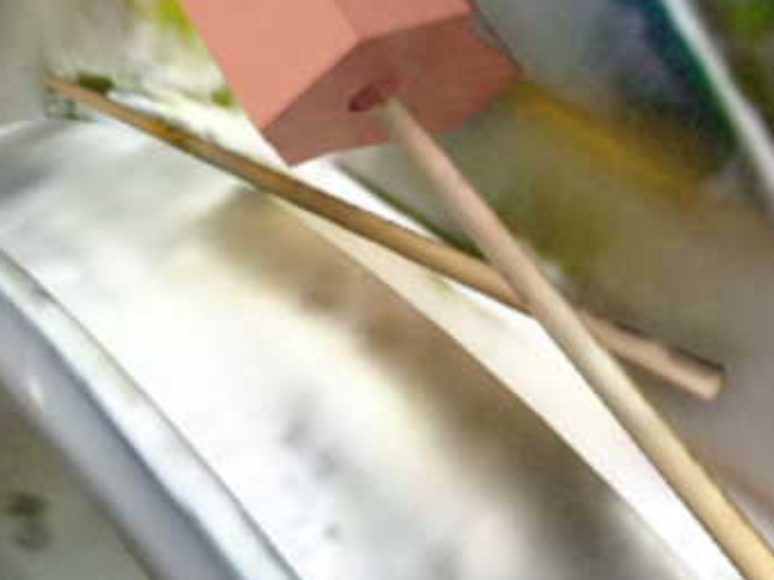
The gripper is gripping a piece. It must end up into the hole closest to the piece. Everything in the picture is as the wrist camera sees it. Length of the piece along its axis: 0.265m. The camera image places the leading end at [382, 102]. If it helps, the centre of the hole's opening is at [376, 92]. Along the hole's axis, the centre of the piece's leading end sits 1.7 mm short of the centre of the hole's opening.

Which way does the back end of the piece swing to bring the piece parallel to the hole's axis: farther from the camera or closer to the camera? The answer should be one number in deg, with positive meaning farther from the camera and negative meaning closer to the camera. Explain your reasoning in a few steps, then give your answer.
If it were straight, the piece would be seen about 70° from end-on
It's seen about 73° from end-on
Its back end leans 73 - 70 = 3° farther from the camera, so its leading end points closer to the camera
So: -3
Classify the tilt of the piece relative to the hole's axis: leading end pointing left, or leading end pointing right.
Left
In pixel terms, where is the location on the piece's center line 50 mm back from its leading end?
[597, 366]
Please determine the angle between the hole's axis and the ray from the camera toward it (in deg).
69°
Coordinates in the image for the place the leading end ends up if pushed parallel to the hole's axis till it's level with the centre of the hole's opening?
[376, 93]
